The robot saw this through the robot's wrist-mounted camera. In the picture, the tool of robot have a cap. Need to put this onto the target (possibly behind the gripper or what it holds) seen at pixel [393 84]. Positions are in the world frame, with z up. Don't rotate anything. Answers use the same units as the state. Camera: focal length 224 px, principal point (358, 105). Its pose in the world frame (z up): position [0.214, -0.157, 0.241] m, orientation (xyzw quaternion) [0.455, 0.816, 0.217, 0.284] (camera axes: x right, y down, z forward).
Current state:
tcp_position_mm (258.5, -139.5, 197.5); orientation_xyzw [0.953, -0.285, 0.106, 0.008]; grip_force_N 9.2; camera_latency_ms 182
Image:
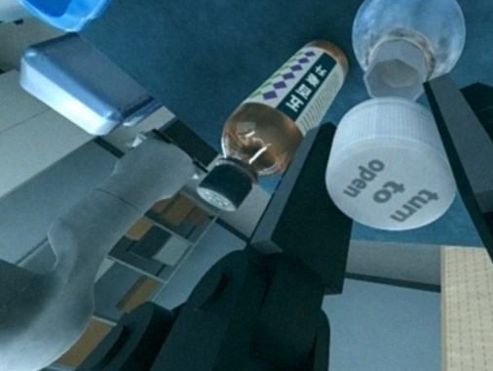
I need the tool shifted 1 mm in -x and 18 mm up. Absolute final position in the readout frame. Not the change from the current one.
(257.5, -139.5, 215.5)

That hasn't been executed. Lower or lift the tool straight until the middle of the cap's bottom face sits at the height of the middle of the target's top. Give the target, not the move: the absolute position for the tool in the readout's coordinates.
(258.5, -139.5, 163.4)
